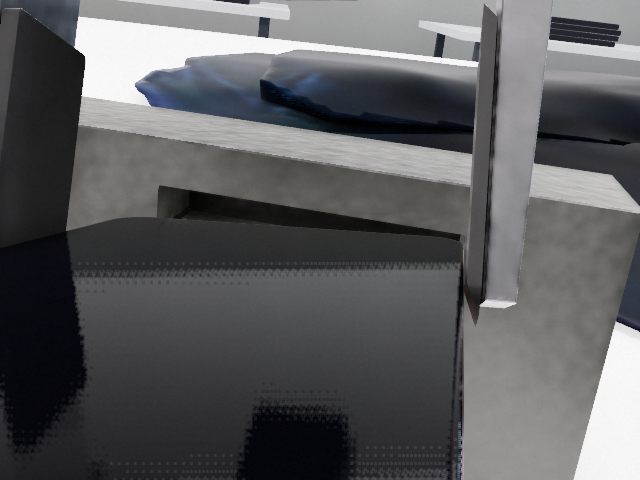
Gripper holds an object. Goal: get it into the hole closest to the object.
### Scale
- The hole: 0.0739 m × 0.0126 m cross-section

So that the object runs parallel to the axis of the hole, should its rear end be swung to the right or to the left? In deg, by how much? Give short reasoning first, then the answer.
Leading end at [287, 253]
50 mm back along its center line: [208, 308]
If it were straight, that would be at [213, 357]
The difference has a component of 3.7 px to the left
At about 6.54 px/mm, that's 3.7 / 6.54 = 0.6 mm
Its rear end leans asin(0.6 / 50) = 1° that way, so its leading end points to the right
Answer: Right, 1°

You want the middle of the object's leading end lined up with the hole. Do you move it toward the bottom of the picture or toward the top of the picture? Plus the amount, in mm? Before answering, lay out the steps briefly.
Leading end at [287, 253], hole at [304, 234]
Gap along the axis ≈ 20.0 mm
Pushed straight in, it lands at [305, 226]
Its miss has a component of 8.1 px toward the top of the picture
Scale that way ≈ 4.05 px/mm
Offset = 8.1 / 4.05 = 2.0 mm
Answer: Down, 2.0 mm

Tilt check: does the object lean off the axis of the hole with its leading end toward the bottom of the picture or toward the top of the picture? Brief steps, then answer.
Leading end at [287, 253]
50 mm back along its center line: [208, 308]
If it were straight, that would be at [213, 357]
The difference has a component of 47.5 px toward the top of the picture
At about 6.24 px/mm, that's 47.5 / 6.24 = 7.6 mm
Its rear end leans asin(7.6 / 50) = 9° that way, so its leading end points toward the bottom of the picture
Answer: Down

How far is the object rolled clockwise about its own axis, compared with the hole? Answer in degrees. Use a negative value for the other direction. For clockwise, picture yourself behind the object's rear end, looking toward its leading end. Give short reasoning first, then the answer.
Across its leading end, its midline runs from [286, 279] to [288, 226]
Matched to the hole, that would run from [283, 279] to [290, 226]
So it's rolled about 6° anticlockwise
Answer: -6
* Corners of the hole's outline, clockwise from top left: [158, 184], [465, 235], [456, 286], [155, 234]
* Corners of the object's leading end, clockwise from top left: [138, 215], [449, 237], [445, 292], [138, 267]
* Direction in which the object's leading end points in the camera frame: [0.19, -0.15, 0.97]
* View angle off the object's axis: 16°
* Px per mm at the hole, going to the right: 4.1
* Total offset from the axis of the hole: 2.0 mm
